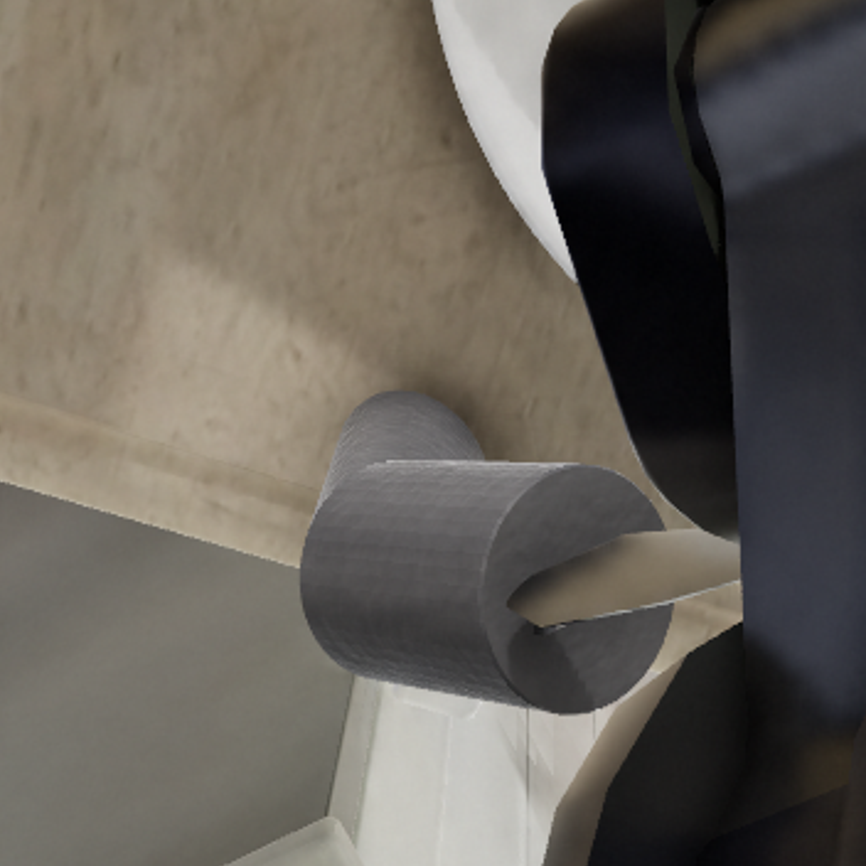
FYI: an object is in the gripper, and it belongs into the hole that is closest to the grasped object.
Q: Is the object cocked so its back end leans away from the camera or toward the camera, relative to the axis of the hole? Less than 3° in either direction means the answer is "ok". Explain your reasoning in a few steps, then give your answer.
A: Leading end at [524, 589]
30 mm back along its center line: [655, 570]
If it were straight, that would be at [668, 604]
The difference has a component of 14.3 px toward the camera
At about 6.42 px/mm, that's 14.3 / 6.42 = 2.2 mm
Its back end leans asin(2.2 / 30) = 4° that way, so its leading end points away from the camera
So: Toward
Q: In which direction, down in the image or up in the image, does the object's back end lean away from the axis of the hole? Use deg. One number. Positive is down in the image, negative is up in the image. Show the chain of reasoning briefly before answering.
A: Leading end at [524, 589]
30 mm back along its center line: [655, 570]
If it were straight, that would be at [668, 604]
The difference has a component of 33.0 px up in the image
At about 8.55 px/mm, that's 33.0 / 8.55 = 3.9 mm
Its back end leans asin(3.9 / 30) = 7° that way, so its leading end points down in the image
So: -7
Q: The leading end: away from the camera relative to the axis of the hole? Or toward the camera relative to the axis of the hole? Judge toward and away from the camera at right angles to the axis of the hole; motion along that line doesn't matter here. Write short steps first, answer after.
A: Leading end at [524, 589], hole at [583, 588]
Gap along the axis ≈ 3.4 mm
Pushed straight in, it lands at [509, 587]
Its miss has a component of 73.1 px toward the camera
Scale that way ≈ 5.97 px/mm
Offset = 73.1 / 5.97 = 12.2 mm
So: Toward
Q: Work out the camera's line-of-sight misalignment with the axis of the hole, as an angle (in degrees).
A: 37
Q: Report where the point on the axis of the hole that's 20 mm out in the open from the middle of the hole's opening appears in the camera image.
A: [675, 598]
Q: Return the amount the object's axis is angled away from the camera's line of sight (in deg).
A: 32
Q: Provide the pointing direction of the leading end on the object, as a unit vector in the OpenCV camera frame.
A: [-0.60, 0.26, 0.76]
